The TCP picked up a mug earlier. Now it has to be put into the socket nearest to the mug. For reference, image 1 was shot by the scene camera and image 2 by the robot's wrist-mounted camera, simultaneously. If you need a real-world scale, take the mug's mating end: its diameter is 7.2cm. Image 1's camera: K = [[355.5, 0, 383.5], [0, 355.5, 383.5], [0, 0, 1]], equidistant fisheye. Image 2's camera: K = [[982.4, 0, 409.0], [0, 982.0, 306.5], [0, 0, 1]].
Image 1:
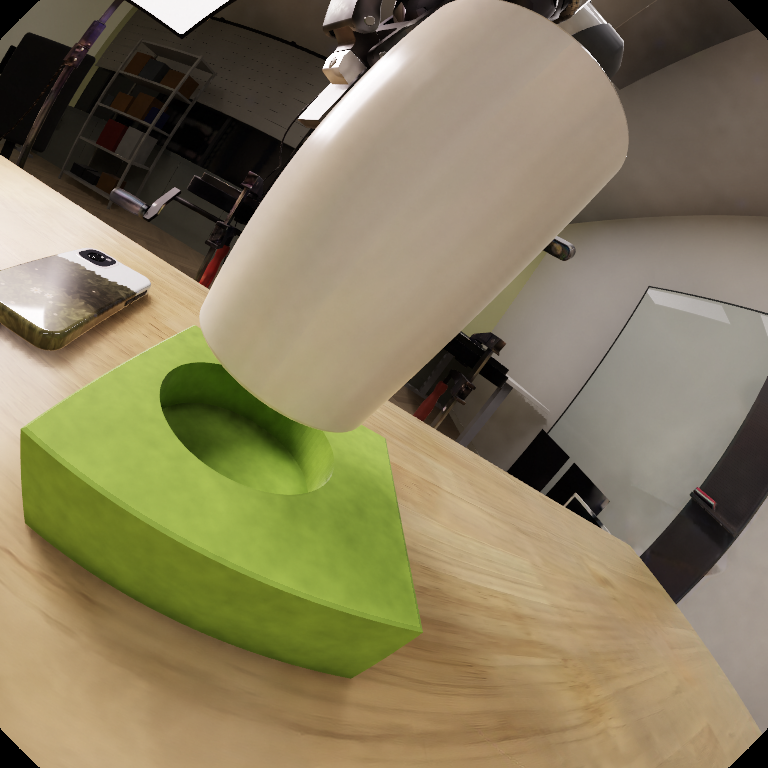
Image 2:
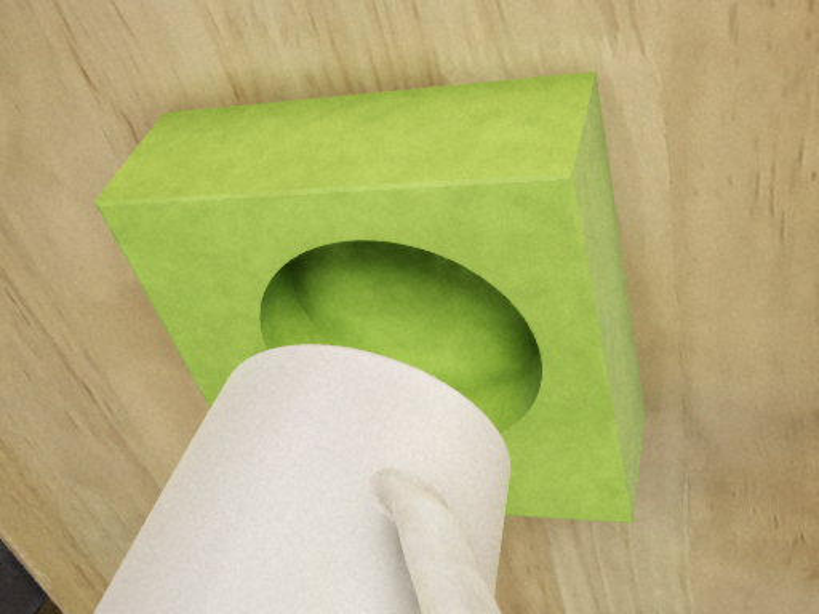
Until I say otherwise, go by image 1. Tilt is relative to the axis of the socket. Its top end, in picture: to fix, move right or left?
left
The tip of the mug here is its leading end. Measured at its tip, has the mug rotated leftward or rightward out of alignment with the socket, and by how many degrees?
Leftward, 6°
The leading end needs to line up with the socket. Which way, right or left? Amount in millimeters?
0 mm
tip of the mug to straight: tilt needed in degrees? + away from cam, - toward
-2°
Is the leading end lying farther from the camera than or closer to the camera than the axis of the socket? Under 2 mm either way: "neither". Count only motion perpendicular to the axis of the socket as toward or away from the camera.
neither
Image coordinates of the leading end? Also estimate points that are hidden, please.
(284, 361)
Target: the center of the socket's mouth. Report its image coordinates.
(251, 419)
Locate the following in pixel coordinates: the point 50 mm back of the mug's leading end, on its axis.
(377, 245)
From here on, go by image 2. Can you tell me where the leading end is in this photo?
(366, 433)
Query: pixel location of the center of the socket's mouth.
(397, 352)
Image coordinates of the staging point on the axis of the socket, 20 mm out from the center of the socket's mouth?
(375, 412)
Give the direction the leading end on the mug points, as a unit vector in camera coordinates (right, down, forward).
[0.26, -0.75, 0.61]
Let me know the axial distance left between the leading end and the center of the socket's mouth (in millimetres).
27 mm
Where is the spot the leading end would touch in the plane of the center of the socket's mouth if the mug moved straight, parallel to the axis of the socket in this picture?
(396, 352)
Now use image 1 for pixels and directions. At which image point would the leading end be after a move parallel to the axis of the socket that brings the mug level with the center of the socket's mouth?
(251, 419)
